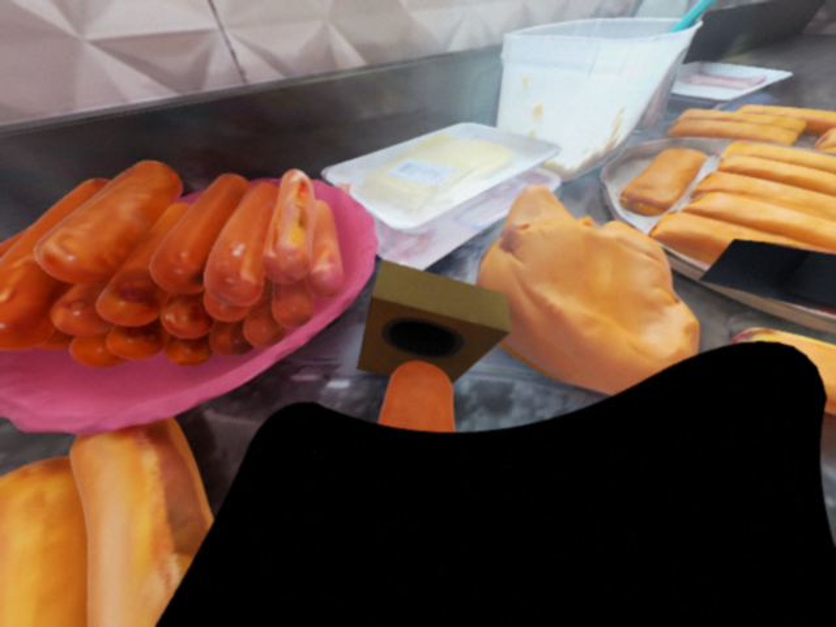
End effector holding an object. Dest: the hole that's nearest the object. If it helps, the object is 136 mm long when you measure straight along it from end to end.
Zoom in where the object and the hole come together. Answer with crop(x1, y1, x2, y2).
crop(310, 290, 490, 470)
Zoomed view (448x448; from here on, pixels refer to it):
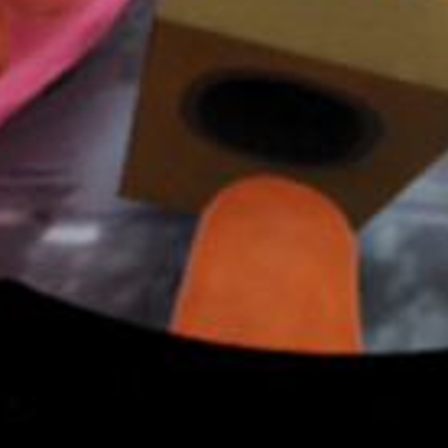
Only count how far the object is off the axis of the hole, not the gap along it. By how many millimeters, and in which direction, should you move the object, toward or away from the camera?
7.0 mm toward the camera
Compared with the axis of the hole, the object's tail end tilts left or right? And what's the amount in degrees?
1° right
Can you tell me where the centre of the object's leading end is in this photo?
(277, 185)
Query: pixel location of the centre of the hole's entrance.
(279, 124)
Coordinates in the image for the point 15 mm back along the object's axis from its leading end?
(270, 274)
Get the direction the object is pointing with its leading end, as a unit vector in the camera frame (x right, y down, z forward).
[0.09, -0.78, 0.62]
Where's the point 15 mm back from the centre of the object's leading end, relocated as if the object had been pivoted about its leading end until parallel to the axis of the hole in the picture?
(269, 274)
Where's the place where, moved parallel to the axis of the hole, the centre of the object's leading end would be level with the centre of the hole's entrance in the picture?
(281, 145)
